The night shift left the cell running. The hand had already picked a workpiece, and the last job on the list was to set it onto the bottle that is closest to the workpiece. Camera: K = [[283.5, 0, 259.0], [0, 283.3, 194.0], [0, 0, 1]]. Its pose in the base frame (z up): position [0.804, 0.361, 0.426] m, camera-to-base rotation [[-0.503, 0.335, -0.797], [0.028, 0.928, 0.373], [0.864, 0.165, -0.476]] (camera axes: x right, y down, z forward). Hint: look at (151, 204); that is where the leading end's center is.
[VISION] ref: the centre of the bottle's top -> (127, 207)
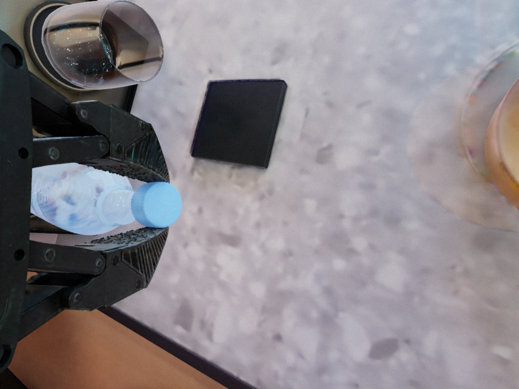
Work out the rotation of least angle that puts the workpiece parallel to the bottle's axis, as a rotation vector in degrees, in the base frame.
[-12, -2, 0]

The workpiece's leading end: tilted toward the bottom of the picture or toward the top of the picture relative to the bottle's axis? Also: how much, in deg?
8.7 deg down

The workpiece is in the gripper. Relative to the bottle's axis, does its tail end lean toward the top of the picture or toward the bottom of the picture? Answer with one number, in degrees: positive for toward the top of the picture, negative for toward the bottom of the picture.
8.7

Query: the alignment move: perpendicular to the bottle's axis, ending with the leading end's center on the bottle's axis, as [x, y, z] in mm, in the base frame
[2.0, 6.8, 0.0]

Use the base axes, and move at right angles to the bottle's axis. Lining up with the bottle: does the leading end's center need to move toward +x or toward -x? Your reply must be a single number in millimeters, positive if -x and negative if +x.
-2.0

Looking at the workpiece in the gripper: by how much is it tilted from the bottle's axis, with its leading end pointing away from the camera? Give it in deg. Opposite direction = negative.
8.9

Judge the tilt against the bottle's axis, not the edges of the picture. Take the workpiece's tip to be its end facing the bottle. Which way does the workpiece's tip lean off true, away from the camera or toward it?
Away

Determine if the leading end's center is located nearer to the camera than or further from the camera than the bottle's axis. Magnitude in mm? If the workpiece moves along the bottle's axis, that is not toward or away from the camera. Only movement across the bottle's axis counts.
2.3 mm nearer

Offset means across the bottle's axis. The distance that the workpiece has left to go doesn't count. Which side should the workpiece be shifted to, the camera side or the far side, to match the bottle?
The far side, 2.3 mm.

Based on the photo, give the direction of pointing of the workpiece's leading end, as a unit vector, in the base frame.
[-0.04, 0.21, -0.98]

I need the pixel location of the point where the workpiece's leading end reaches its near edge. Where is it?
(131, 199)

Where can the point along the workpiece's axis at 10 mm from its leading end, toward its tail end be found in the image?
(160, 204)

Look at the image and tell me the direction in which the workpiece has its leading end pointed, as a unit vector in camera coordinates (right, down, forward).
[-0.82, 0.02, 0.57]

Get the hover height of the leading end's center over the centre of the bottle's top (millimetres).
25.5

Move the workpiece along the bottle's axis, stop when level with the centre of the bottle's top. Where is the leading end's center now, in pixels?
(127, 198)
